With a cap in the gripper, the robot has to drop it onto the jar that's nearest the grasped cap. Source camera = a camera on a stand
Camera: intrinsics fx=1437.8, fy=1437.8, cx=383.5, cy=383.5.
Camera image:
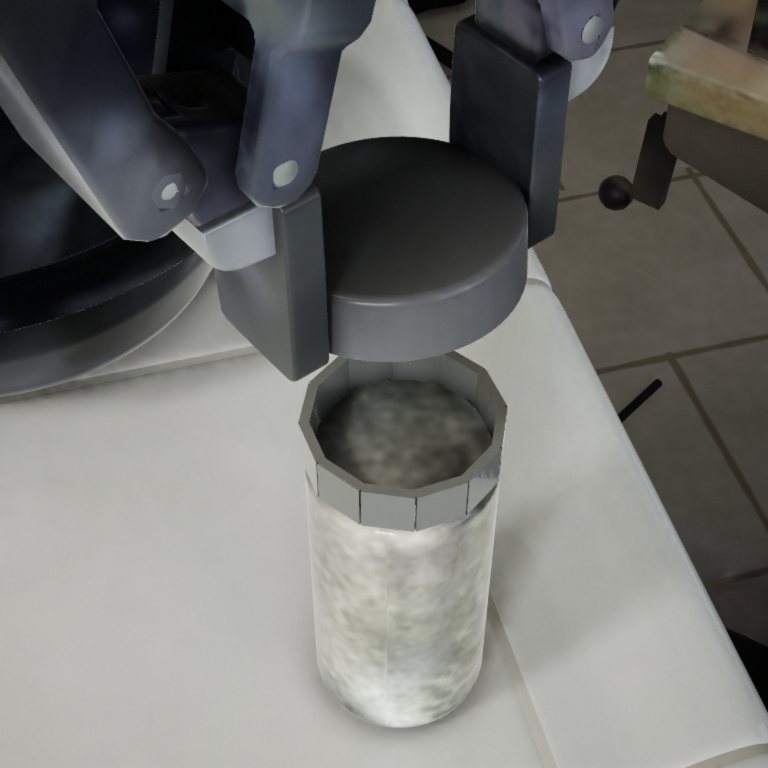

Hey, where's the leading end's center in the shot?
(394,272)
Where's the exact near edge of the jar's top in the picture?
(403,497)
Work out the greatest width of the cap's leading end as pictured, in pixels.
265
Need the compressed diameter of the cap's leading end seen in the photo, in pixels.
168
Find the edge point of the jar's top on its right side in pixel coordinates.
(509,414)
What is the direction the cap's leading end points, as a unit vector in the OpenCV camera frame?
[0.06, 0.72, 0.69]
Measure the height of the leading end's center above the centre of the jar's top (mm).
36
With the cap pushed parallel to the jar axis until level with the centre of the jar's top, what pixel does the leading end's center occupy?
(393,411)
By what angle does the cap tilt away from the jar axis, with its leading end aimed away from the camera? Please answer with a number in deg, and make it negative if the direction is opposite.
-4
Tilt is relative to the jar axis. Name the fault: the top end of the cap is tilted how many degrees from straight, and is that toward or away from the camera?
4 degrees away from the camera
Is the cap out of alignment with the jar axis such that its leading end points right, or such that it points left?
Right
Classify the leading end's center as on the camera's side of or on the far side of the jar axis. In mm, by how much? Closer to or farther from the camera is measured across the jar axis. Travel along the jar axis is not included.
1 mm to the far side
